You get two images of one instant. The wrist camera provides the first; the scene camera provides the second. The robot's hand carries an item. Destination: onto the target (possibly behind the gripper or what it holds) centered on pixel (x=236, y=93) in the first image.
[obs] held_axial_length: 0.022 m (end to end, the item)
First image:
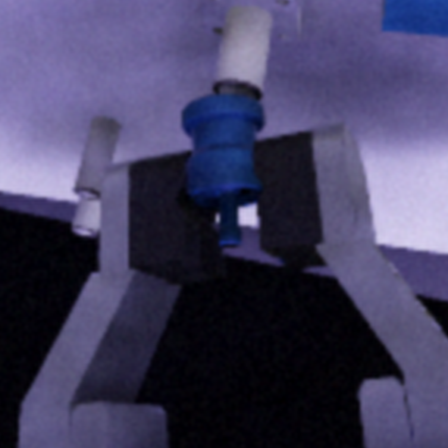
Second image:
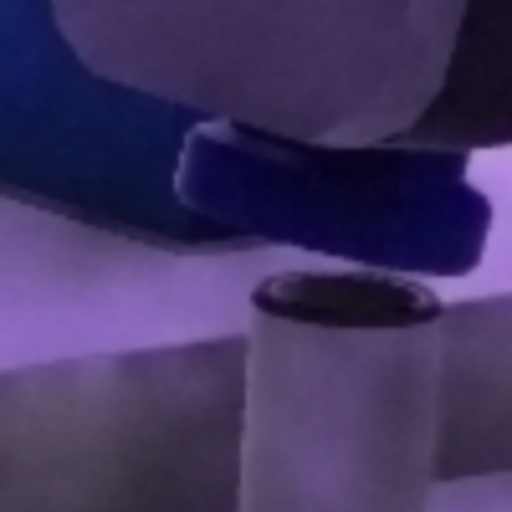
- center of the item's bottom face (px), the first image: (222, 109)
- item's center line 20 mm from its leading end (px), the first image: (230, 233)
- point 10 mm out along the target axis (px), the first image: (227, 150)
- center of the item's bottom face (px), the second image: (324, 235)
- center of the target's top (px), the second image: (347, 292)
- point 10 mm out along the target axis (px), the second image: (362, 70)
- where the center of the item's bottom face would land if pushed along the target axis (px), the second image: (320, 299)
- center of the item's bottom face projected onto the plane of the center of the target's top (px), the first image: (225, 93)
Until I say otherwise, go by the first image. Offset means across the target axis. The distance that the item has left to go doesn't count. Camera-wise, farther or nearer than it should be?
Farther
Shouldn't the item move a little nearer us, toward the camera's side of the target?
Yes
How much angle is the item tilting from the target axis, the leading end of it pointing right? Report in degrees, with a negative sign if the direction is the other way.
-12
